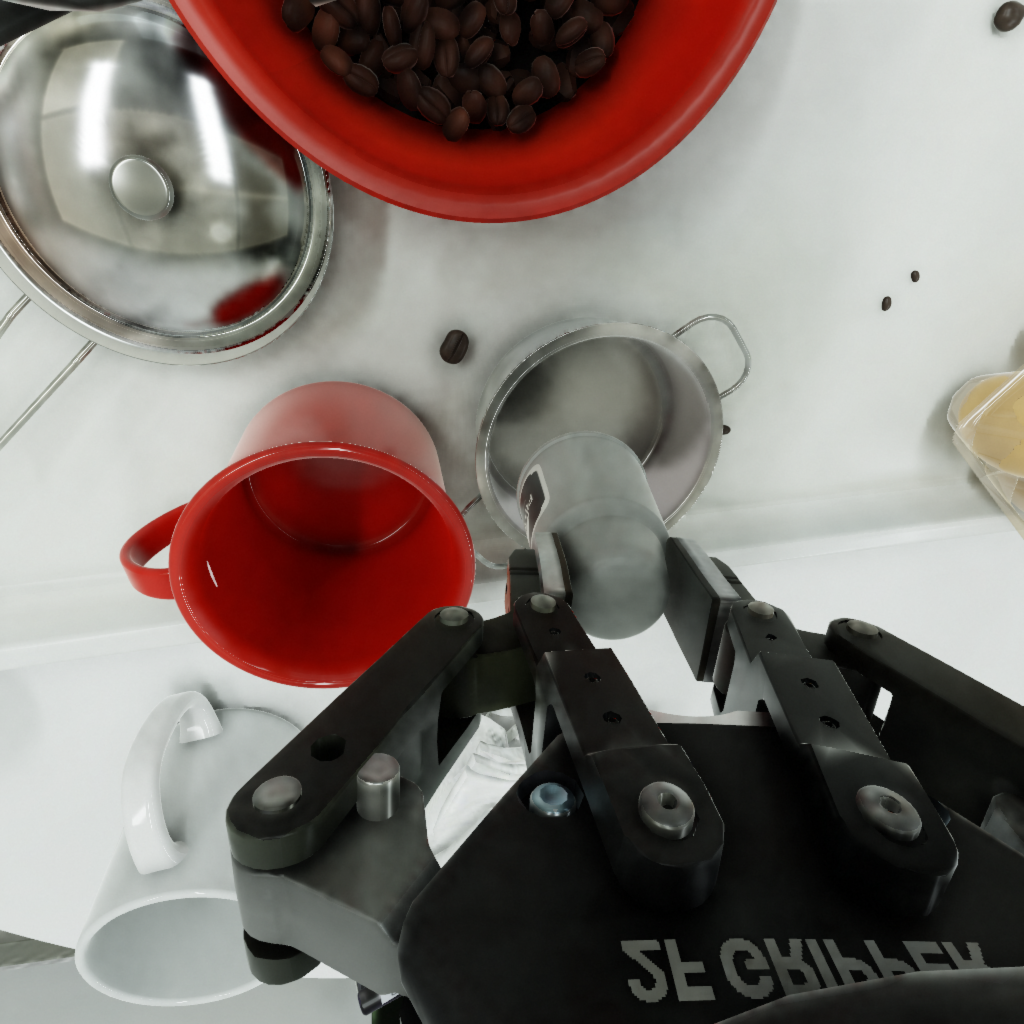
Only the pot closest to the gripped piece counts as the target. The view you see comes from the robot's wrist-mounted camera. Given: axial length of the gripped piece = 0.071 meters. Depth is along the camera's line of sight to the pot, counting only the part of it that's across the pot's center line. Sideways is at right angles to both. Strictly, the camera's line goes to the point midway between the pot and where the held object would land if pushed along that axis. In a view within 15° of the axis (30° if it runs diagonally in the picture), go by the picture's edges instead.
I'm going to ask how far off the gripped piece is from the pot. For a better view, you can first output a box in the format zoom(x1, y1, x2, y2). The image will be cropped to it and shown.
zoom(270, 160, 810, 700)
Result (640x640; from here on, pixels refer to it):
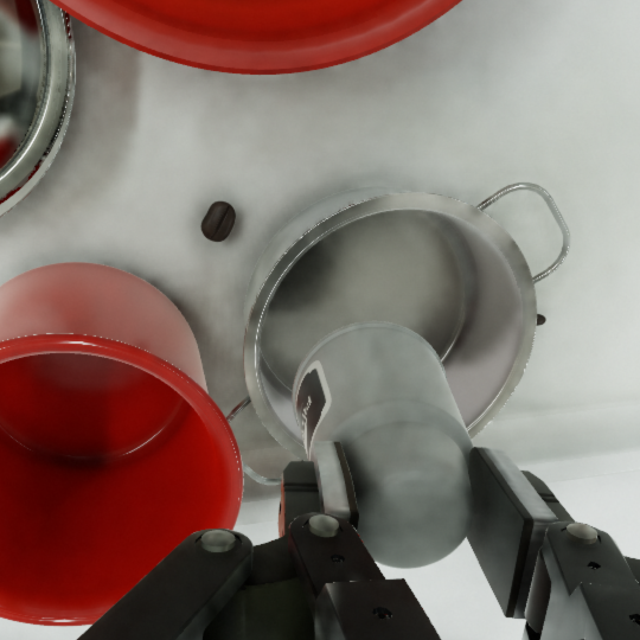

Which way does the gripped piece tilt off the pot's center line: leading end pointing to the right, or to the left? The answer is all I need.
right

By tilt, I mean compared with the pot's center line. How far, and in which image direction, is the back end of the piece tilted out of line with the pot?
5° to the left

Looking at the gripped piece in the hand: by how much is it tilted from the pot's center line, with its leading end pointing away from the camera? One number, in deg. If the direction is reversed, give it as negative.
9

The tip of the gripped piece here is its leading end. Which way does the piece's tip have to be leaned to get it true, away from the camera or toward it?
Toward

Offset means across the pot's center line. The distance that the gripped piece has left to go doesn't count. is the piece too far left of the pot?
yes

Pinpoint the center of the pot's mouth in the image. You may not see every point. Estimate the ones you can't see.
(393, 349)

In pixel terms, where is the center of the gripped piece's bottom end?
(369, 394)

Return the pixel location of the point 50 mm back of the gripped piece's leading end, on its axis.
(396, 475)

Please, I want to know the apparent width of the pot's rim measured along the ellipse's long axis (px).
284 px

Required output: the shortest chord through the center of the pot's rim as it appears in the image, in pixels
241 px

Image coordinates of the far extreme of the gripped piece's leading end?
(409, 449)

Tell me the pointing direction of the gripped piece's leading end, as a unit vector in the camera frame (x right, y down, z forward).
[-0.03, -0.42, 0.91]

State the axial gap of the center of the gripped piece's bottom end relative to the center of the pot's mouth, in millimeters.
17 mm

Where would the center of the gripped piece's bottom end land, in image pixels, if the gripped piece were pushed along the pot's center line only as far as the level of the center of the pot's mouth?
(353, 370)

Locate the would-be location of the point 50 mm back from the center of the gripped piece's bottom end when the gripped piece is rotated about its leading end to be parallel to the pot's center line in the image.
(428, 486)
